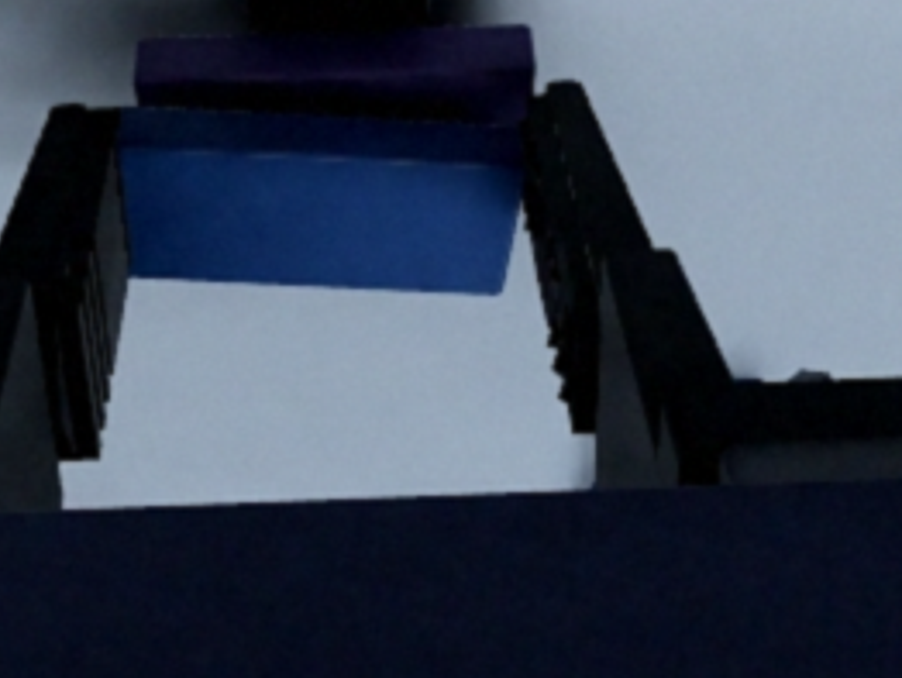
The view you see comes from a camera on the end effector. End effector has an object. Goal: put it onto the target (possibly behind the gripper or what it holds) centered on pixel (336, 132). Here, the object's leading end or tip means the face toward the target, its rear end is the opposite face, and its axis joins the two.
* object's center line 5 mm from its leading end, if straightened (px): [314, 219]
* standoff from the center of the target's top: 5.4 mm
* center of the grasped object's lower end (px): [314, 181]
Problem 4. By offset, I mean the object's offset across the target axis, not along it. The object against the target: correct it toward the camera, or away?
toward the camera
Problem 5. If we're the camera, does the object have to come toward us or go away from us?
toward us
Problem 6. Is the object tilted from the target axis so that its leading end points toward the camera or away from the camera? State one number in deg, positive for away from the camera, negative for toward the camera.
12.7
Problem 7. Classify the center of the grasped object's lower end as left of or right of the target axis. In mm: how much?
left, 2.6 mm
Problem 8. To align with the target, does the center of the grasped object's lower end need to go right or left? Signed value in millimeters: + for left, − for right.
-2.6
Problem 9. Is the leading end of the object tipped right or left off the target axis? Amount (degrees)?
left, 0.3°
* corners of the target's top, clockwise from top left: [129, 81], [539, 67], [529, 179], [150, 191]
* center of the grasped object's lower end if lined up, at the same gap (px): [337, 172]
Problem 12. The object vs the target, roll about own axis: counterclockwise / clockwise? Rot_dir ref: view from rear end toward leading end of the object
clockwise
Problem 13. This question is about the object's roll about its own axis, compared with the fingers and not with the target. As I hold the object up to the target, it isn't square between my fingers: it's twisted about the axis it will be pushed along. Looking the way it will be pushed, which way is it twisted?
Clockwise
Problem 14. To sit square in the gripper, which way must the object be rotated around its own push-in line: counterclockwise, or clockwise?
It must be rotated counterclockwise, by 7.5 degrees.
